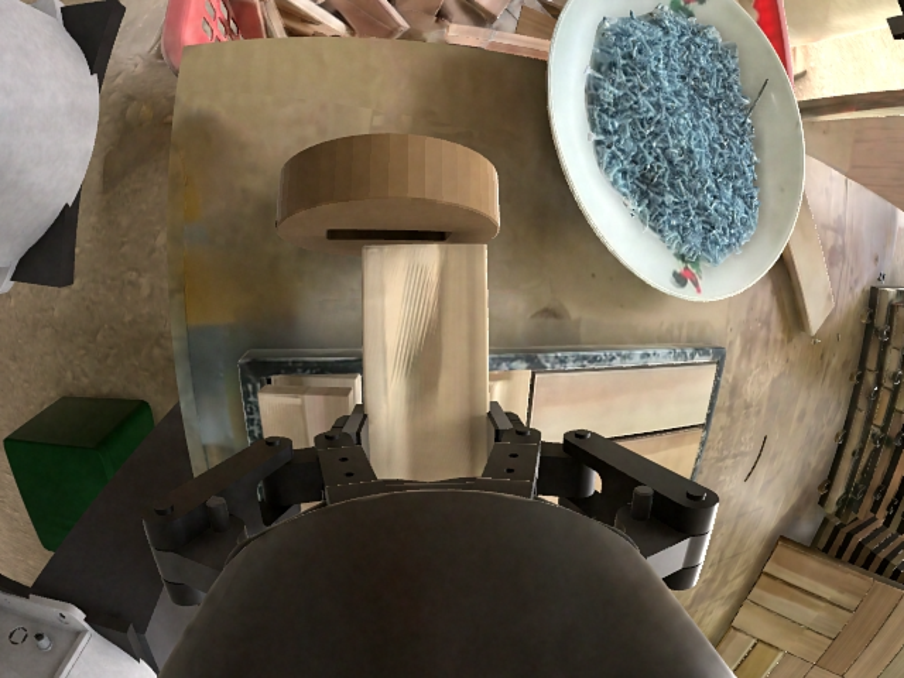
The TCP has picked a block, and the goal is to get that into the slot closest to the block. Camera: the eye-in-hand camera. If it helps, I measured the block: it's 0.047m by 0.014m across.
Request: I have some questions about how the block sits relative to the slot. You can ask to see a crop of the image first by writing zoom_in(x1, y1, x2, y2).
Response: zoom_in(200, 140, 620, 560)
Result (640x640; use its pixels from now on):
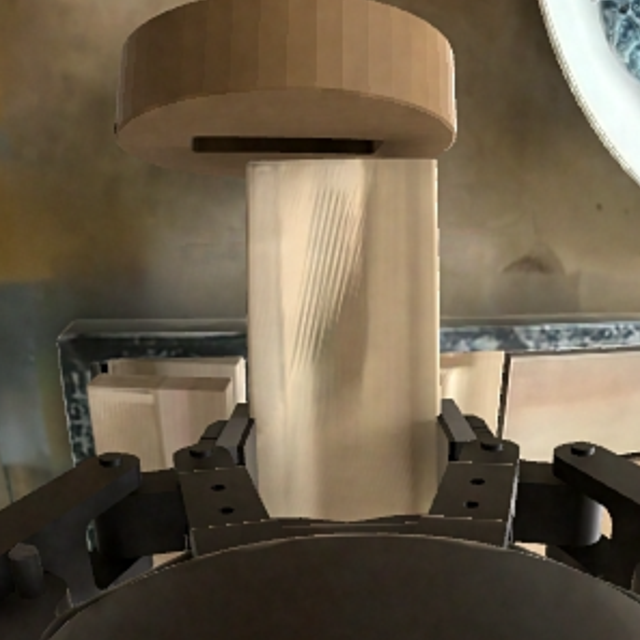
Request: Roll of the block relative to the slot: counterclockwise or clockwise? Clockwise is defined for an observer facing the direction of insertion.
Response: counterclockwise
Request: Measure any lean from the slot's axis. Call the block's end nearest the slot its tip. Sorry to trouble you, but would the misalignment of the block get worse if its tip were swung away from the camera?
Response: No
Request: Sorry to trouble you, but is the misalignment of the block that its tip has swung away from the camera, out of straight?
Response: No
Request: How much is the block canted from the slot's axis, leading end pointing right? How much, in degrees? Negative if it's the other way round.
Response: 0
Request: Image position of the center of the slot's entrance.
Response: (285, 145)
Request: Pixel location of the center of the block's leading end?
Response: (341, 164)
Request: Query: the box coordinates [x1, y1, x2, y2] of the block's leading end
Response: [244, 157, 437, 171]
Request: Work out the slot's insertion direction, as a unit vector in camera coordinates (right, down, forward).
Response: [-0.02, -1.00, 0.02]
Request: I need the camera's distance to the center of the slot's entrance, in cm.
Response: 17.3 cm
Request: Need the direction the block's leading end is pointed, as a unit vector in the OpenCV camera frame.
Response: [-0.02, -1.00, -0.01]
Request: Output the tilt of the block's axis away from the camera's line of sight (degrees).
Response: 79°
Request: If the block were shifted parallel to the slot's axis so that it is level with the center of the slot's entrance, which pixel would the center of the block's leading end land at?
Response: (341, 144)
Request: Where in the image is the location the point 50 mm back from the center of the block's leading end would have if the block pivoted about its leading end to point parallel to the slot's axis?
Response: (343, 362)
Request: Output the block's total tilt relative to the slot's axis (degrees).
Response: 2°
